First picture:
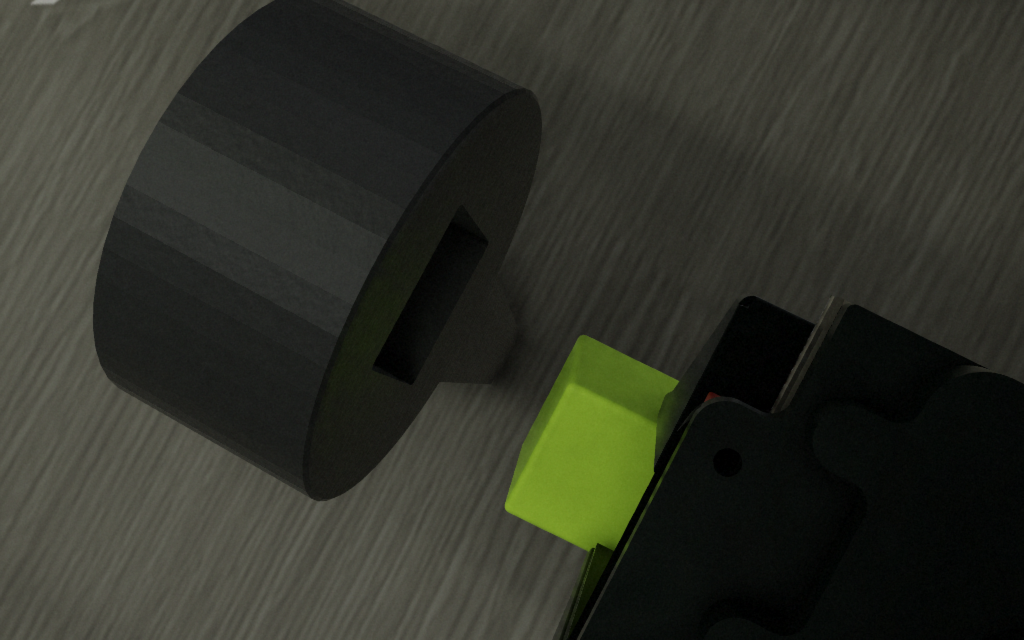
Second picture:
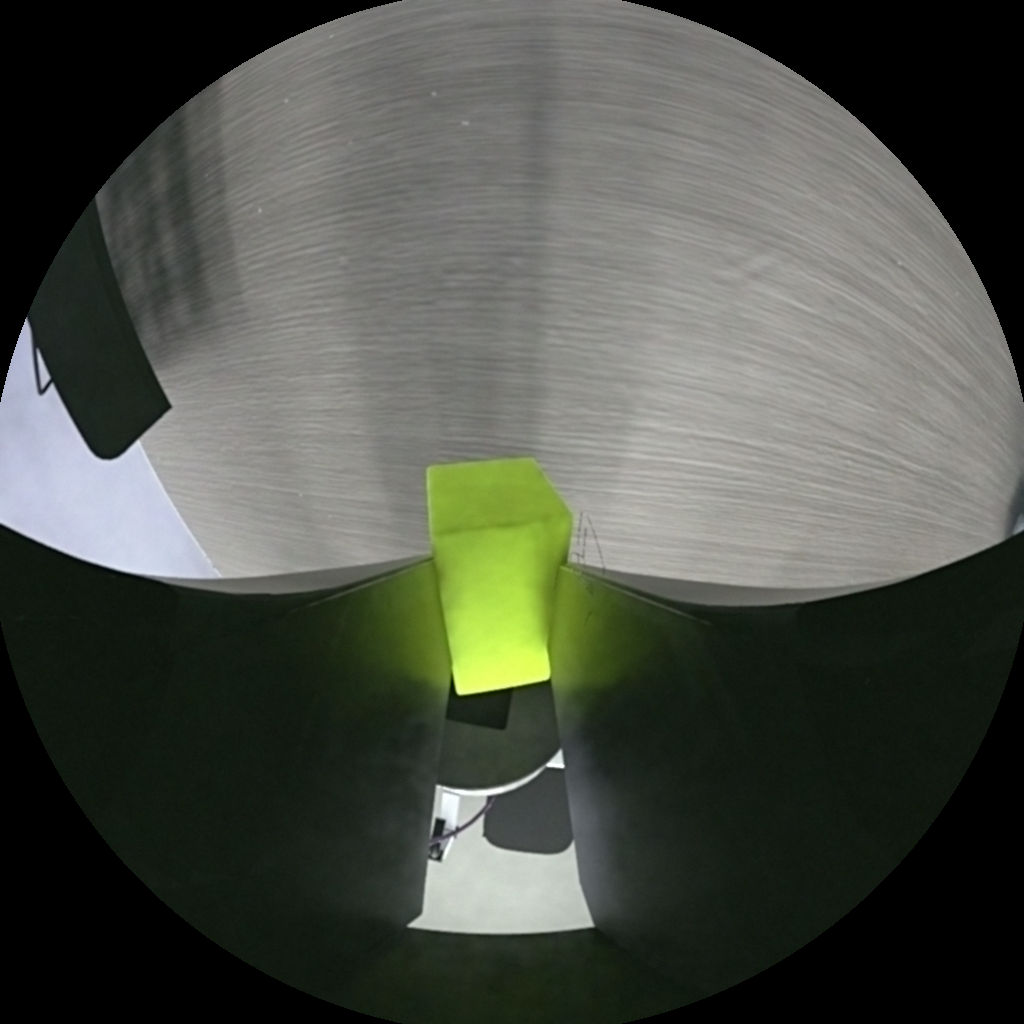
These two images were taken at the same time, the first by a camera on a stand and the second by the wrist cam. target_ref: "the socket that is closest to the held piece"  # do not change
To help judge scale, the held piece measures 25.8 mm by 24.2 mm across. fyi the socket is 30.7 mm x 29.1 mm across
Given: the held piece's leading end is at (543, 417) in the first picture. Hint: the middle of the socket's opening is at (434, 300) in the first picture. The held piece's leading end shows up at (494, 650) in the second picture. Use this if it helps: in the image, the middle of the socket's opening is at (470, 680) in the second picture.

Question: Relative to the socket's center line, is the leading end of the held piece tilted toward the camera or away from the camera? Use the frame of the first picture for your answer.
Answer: toward

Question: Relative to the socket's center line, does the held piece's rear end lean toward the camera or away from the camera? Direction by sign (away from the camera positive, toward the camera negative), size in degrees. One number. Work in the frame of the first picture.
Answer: +11

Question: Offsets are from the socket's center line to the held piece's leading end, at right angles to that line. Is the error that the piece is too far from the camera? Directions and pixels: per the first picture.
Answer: Yes

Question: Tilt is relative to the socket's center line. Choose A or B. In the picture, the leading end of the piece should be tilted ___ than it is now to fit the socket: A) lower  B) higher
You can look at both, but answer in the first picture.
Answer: B

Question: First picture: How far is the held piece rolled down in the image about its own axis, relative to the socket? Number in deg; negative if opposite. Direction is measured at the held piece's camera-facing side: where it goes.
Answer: +22

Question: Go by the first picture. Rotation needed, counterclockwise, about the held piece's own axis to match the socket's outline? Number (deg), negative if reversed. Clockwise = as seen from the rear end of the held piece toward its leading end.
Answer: -22

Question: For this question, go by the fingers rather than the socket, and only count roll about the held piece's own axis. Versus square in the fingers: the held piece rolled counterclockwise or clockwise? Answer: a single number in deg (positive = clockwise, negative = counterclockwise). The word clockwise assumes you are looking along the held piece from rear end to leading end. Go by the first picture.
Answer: -12
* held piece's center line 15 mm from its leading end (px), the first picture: (625, 457)
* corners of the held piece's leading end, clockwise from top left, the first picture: (581, 331), (569, 382), (501, 511), (520, 446)
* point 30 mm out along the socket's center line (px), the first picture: (594, 385)
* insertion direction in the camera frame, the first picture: [-0.87, -0.46, 0.17]
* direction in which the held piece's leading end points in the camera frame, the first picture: [-0.90, -0.44, -0.02]
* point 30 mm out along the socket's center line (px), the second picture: (462, 641)
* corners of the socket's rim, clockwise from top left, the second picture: (440, 634), (520, 647), (505, 730), (416, 712)
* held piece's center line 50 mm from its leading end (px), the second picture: (491, 489)
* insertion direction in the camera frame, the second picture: [-0.02, 0.73, 0.68]
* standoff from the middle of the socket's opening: 25 mm
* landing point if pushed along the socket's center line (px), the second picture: (496, 681)
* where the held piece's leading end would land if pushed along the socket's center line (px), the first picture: (412, 347)

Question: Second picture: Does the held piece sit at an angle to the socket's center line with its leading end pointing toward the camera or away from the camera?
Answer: toward

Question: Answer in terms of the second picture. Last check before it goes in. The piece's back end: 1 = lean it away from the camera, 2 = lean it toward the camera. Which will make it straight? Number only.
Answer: 2
